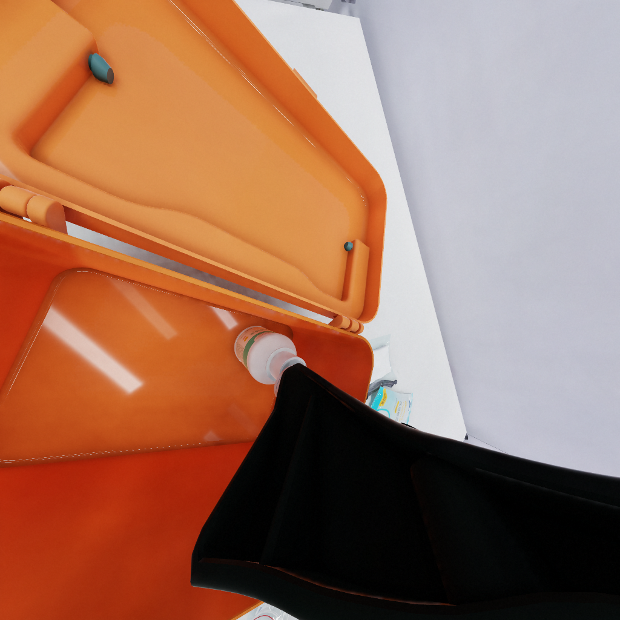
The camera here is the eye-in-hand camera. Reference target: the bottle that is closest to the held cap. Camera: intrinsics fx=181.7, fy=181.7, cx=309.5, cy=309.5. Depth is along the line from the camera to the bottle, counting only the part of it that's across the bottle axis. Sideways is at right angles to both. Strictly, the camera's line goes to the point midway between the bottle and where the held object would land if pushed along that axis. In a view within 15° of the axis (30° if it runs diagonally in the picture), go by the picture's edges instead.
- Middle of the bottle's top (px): (293, 372)
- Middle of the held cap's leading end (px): (293, 383)
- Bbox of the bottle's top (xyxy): [279, 357, 306, 388]
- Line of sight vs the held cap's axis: 38°
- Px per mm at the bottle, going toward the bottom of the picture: 1.4
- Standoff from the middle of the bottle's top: 0.0053 m
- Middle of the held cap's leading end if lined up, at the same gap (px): (297, 375)
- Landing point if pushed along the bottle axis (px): (289, 380)
